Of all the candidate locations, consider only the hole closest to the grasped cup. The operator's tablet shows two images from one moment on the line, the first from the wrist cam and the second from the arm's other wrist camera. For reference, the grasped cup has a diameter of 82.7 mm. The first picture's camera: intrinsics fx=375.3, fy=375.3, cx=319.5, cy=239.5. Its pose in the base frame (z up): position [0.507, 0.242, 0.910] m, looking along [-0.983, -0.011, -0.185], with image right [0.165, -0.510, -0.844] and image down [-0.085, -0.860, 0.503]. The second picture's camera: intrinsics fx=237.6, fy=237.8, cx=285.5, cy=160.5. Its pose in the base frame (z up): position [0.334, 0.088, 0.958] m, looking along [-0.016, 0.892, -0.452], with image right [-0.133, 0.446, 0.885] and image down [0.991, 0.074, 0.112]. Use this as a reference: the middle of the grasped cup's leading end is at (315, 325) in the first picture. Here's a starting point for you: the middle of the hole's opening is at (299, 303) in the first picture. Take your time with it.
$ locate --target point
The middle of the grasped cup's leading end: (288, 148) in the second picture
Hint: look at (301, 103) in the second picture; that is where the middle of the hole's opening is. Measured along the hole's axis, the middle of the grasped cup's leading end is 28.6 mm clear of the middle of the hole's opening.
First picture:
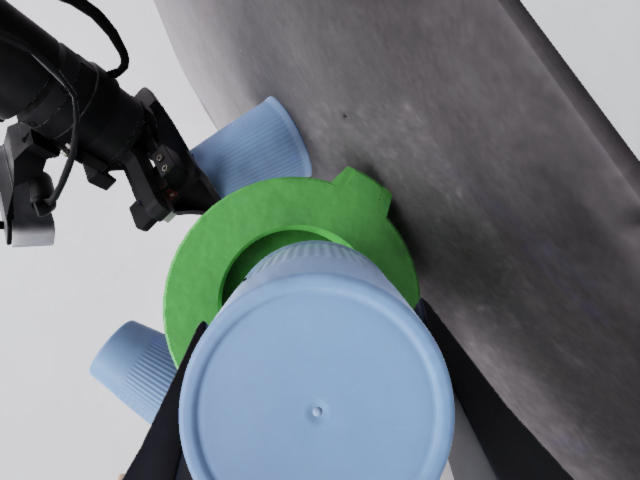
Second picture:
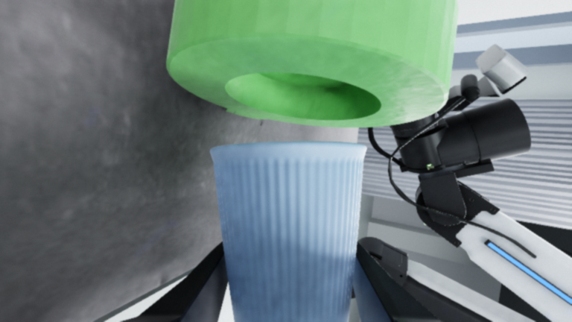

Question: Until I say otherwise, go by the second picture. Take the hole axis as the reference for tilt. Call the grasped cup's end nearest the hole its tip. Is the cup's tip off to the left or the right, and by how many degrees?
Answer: The left, 8.6°

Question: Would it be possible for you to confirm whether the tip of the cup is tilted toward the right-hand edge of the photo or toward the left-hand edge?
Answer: It is tilted toward the left-hand edge.

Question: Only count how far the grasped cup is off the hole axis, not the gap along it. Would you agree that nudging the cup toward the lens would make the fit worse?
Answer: Yes

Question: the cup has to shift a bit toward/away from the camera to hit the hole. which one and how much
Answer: away, 8.9 mm

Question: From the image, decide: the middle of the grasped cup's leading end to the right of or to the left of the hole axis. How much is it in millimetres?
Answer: Left, 4.1 mm

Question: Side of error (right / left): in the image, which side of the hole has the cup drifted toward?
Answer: Left
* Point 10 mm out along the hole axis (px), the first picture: (301, 305)
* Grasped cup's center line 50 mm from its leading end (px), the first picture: (316, 349)
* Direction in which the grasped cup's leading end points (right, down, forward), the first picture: [-0.02, 0.07, 1.00]
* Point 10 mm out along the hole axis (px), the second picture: (299, 119)
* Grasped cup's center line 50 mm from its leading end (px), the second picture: (289, 240)
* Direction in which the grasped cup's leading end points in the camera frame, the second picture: [-0.02, -1.00, 0.03]
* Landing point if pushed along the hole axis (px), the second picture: (294, 98)
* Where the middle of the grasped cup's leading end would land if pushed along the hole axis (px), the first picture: (307, 318)

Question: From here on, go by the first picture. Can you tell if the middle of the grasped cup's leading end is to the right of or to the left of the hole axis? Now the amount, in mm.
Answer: Right, 4.9 mm

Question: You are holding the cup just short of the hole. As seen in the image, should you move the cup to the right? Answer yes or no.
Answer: No
